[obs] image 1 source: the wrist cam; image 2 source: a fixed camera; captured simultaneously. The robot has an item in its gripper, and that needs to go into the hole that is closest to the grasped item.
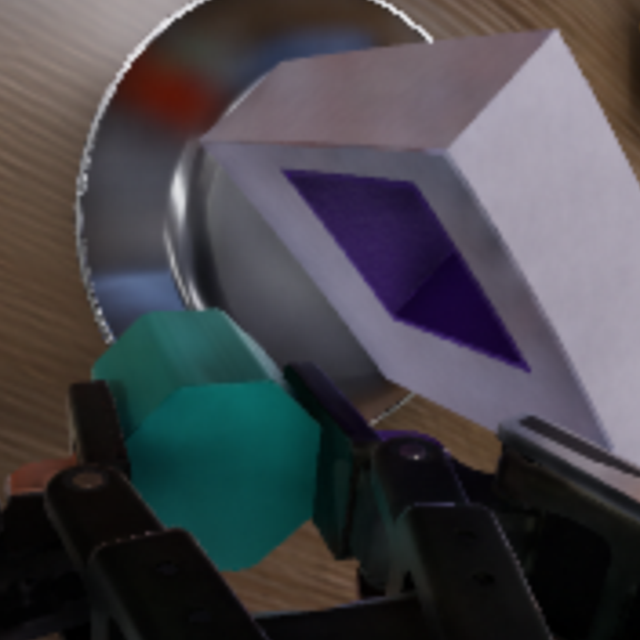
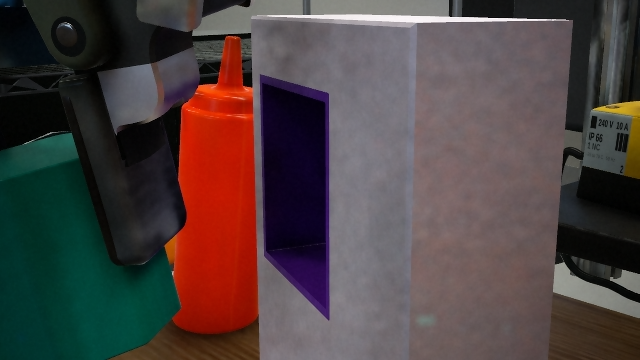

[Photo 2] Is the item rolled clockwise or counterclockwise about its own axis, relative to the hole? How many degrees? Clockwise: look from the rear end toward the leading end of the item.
counterclockwise, 2.2°

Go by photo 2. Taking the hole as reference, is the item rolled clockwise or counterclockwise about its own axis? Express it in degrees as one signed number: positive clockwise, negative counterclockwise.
-2.2

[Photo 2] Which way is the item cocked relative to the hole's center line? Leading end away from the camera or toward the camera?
away

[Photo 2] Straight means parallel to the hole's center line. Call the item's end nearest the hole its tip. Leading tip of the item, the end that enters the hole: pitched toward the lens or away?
Away

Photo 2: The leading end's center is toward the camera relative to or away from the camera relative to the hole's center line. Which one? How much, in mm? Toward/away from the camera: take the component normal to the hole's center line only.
away, 3.8 mm

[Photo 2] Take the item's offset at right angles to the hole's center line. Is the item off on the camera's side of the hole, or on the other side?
the other side
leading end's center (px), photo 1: (270, 365)
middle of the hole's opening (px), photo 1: (401, 262)
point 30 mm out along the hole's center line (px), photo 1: (296, 372)
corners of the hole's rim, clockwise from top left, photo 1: (288, 175), (412, 190), (522, 364), (392, 315)
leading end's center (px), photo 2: (150, 216)
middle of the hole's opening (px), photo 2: (291, 187)
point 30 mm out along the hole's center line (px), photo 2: (162, 200)
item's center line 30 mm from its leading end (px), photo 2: (9, 262)
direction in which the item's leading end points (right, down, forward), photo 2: [0.87, -0.30, 0.40]
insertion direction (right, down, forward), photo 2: [0.93, -0.09, 0.37]
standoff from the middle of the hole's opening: 32.3 mm
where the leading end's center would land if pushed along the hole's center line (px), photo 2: (287, 201)
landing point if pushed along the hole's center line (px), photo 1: (382, 249)

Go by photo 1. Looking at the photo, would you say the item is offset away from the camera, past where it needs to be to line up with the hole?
Yes

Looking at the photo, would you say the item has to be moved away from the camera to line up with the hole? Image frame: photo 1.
No
